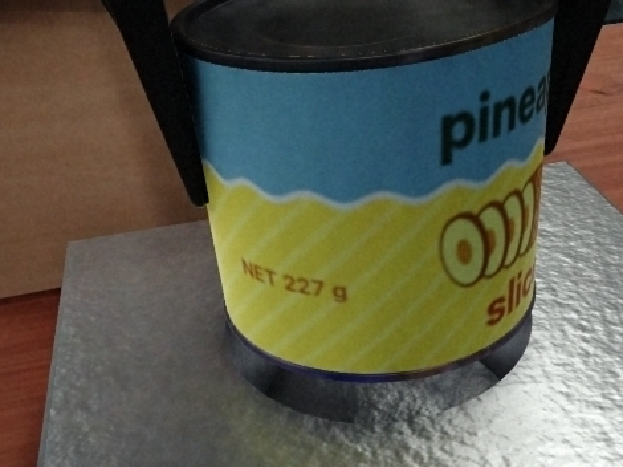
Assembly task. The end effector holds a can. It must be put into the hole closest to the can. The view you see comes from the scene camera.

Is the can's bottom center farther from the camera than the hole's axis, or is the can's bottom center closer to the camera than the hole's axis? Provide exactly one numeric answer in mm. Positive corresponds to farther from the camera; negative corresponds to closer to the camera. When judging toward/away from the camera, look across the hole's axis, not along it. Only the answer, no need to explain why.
0.1
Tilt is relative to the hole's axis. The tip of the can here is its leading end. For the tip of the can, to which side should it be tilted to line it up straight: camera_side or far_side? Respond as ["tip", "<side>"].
["tip", "far_side"]
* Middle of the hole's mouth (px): (378, 311)
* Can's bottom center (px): (379, 285)
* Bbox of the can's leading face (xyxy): [224, 215, 535, 384]
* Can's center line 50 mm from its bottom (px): (366, 36)
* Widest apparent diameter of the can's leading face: 312 px
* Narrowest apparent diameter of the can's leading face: 167 px
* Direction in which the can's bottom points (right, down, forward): [0.04, 0.82, 0.57]
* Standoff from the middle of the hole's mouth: 6.9 mm
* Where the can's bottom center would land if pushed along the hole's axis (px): (380, 311)
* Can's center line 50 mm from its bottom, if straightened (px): (367, 42)
